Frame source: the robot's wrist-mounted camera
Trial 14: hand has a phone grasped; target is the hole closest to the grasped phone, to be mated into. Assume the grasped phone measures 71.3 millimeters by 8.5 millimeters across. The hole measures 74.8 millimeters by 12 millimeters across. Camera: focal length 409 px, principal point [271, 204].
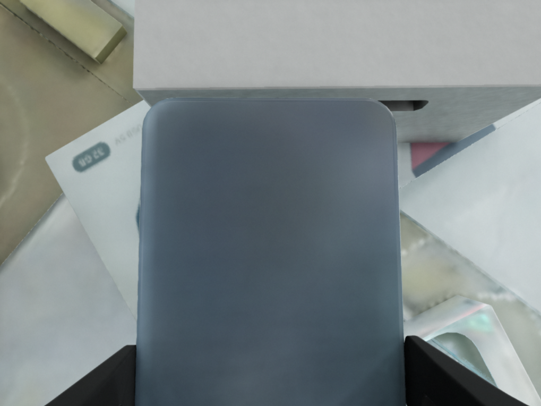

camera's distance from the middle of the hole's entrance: 15.2 cm
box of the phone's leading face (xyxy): [157, 95, 378, 104]
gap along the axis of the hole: 7.6 mm
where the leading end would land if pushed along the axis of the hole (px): [269, 74]
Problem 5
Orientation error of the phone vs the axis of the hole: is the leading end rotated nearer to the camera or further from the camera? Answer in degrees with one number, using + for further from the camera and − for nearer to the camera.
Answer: +1
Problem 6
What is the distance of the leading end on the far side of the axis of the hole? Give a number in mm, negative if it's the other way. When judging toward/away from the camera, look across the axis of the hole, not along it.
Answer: -30.5
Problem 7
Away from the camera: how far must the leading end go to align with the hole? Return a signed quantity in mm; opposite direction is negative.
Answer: +30.5
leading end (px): [269, 100]
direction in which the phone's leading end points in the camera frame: [0.00, -1.00, 0.10]
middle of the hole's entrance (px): [321, 106]
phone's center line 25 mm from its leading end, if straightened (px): [270, 186]
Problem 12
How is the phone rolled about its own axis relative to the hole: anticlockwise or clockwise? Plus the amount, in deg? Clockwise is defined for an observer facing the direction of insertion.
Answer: 1 degree clockwise
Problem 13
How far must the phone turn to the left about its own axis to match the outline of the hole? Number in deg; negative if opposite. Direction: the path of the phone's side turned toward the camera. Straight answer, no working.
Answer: +1
